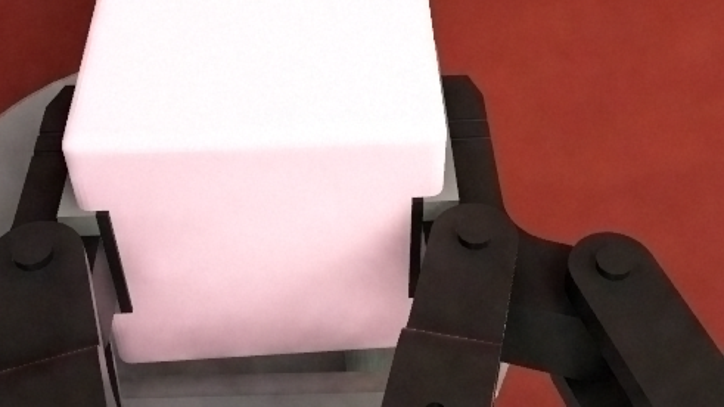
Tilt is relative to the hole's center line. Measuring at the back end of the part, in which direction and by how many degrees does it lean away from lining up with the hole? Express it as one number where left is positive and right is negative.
+12°
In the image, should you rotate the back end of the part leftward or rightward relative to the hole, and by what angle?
Rightward, 12°
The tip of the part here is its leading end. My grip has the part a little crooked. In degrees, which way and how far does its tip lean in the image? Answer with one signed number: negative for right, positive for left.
-12°
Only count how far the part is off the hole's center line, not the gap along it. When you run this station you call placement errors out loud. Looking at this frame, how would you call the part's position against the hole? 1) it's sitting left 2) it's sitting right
2
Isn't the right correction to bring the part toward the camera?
No
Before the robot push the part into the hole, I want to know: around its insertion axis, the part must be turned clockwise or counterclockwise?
Counterclockwise
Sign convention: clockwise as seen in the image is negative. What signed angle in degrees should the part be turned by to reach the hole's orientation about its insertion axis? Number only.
4
